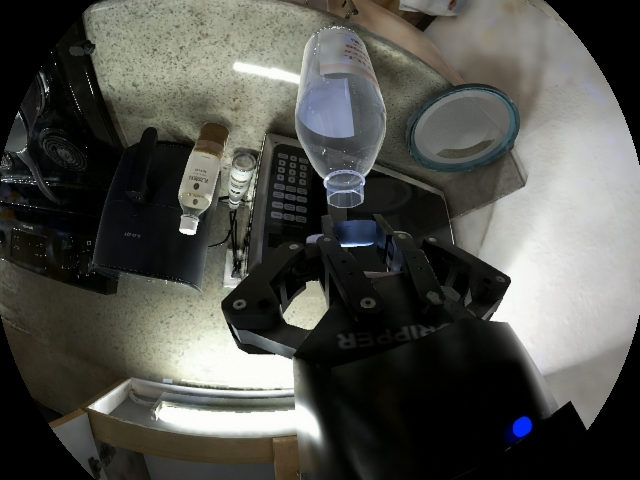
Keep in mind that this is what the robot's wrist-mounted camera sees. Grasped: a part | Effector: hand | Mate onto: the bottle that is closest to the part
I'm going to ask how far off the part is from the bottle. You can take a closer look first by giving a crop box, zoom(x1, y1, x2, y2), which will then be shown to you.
zoom(300, 170, 400, 270)
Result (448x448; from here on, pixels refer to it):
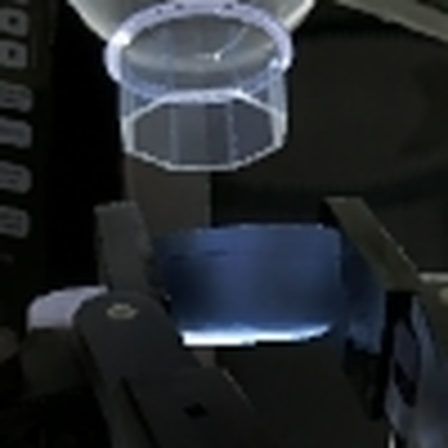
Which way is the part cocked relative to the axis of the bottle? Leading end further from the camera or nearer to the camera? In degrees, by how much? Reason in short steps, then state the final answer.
If it were straight, the part would be seen about 68° from end-on
It's seen about 83° from end-on
Its rear end leans 83 - 68 = 15° further from the camera, so its leading end points nearer to the camera
Final answer: Nearer, 15 deg
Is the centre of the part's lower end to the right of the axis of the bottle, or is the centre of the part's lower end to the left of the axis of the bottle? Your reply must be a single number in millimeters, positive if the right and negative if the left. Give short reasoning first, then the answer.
Leading end at [237, 237], bottle at [204, 134]
Gap along the axis ≈ 13.0 mm
Pushed straight on, it lands at [233, 165]
Its miss has a component of 27.8 px to the right
Scale that way ≈ 6.23 px/mm
Offset = 27.8 / 6.23 = 4.5 mm
Final answer: 4.5
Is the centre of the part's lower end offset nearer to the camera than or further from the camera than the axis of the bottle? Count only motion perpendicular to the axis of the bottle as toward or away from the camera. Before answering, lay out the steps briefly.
Leading end at [237, 237], bottle at [204, 134]
Gap along the axis ≈ 13.0 mm
Pushed straight on, it lands at [233, 165]
Its miss has a component of 32.6 px further from the camera
Scale that way ≈ 2.84 px/mm
Offset = 32.6 / 2.84 = 11.5 mm
Final answer: Further
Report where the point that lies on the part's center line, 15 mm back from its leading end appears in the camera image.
[243, 331]
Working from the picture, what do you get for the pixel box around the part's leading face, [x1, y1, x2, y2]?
[136, 222, 337, 251]
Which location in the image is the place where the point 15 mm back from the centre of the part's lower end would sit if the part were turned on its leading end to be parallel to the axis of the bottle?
[240, 327]
